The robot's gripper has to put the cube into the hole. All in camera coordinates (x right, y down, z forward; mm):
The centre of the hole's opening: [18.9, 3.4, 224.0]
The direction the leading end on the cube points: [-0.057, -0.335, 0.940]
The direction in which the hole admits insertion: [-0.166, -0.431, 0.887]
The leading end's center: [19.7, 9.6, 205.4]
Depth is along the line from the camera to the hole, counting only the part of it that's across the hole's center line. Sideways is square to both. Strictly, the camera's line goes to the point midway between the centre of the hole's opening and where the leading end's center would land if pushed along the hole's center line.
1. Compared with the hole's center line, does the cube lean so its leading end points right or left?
right
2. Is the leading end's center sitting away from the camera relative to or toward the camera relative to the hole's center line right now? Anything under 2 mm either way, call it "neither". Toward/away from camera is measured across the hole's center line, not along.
toward
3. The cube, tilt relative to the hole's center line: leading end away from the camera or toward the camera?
away
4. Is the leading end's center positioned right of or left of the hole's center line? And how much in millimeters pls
left, 1.0 mm
